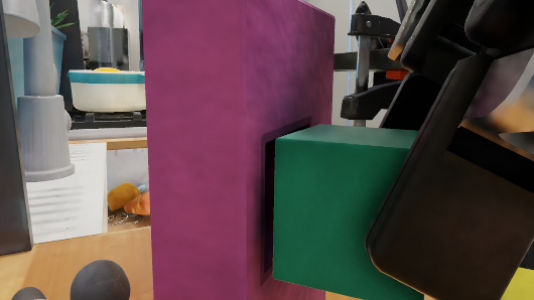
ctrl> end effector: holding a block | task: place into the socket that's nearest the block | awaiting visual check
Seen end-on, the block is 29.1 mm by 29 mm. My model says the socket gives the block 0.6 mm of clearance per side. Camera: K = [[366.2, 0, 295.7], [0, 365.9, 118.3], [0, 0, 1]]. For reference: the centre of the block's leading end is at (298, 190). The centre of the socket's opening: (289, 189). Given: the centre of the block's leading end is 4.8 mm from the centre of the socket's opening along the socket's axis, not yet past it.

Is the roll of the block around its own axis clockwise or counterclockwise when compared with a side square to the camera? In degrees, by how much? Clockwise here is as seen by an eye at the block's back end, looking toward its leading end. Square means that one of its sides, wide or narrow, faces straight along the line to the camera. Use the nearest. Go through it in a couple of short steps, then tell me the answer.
Across its leading end, its midline runs from (296, 250) to (299, 129)
Square to the camera, that would run from (289, 255) to (306, 130)
So it's rolled about 18° counterclockwise
Final answer: counterclockwise, 18 degrees

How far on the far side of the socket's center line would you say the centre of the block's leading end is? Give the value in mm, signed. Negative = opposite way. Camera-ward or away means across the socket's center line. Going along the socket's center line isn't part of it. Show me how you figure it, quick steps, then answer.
Leading end at (298, 190), socket at (289, 189)
Gap along the axis ≈ 4.8 mm
Pushed straight in, it lands at (279, 188)
Its miss has a component of 10.3 px closer to the camera
Scale that way ≈ 1.41 px/mm
Offset = 10.3 / 1.41 = 7.3 mm
Final answer: -7.3

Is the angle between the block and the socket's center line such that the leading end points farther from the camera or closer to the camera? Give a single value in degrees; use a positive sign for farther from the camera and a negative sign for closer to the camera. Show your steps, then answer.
Leading end at (298, 190)
10 mm back along its center line: (339, 196)
If it were straight, that would be at (339, 196)
The difference has a component of 0.1 px closer to the camera
At about 0.93 px/mm, that's 0.1 / 0.93 = 0.1 mm
Its back end leans asin(0.1 / 10) = 1° that way, so its leading end points farther from the camera
Final answer: 1

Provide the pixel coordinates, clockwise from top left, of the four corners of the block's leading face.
(274, 137), (318, 123), (315, 228), (271, 279)

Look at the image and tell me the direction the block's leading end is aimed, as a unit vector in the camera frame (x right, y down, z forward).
[-0.93, -0.06, 0.35]
